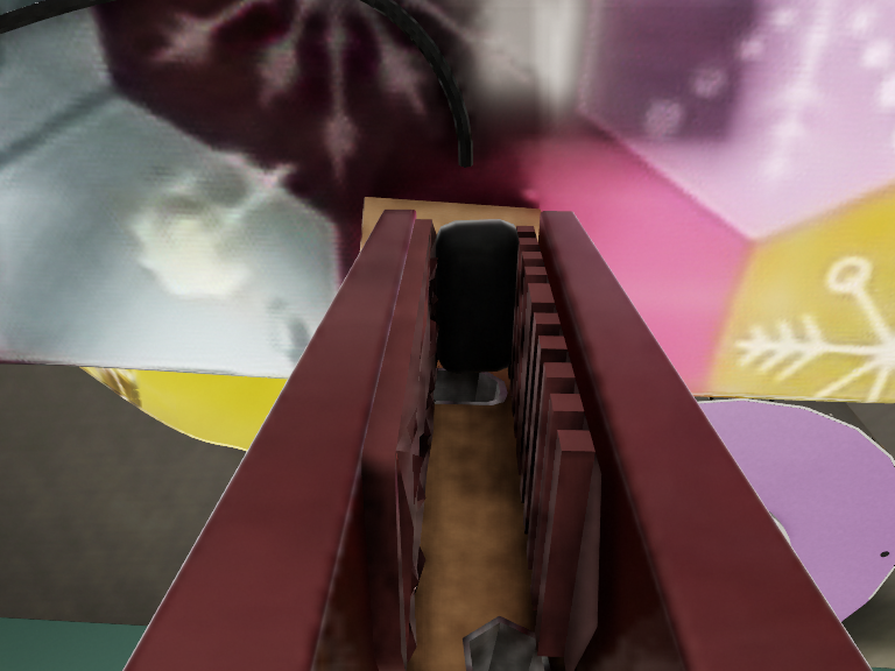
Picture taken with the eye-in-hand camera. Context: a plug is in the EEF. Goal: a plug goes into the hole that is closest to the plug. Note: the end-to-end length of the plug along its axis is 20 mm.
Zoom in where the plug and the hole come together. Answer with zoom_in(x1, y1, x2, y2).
zoom_in(300, 200, 570, 470)
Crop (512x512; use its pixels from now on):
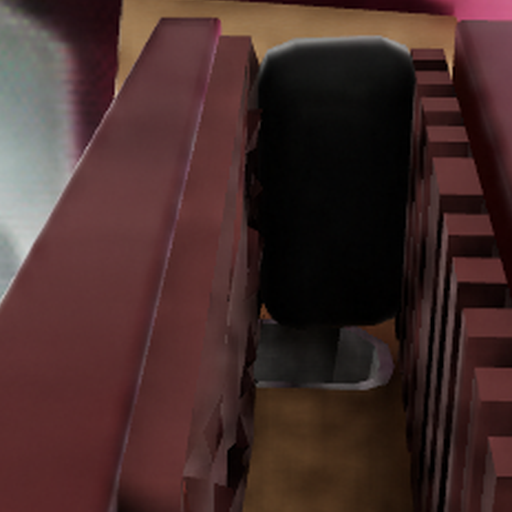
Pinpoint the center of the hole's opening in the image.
[302, 352]
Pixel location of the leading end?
[331, 316]
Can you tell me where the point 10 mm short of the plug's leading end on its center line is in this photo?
[335, 187]
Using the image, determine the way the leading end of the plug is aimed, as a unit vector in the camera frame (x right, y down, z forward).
[0.00, 0.85, 0.52]
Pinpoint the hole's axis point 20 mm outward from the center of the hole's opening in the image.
[339, 88]
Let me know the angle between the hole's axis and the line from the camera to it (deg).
54 degrees
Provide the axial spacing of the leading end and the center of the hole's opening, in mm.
3.2 mm
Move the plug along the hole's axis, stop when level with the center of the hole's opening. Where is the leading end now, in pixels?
[326, 353]
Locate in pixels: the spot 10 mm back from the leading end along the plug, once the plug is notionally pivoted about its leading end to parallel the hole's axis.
[351, 187]
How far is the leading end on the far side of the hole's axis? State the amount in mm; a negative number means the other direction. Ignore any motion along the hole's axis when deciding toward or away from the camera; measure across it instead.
0.3
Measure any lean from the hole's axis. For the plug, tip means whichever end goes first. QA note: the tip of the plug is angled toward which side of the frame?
Right
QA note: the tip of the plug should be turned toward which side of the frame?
Left
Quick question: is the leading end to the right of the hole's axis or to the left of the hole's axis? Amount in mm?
Right, 1.7 mm
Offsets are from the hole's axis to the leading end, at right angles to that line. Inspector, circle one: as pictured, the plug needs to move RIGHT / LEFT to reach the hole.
Left
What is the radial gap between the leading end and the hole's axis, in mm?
1.7 mm
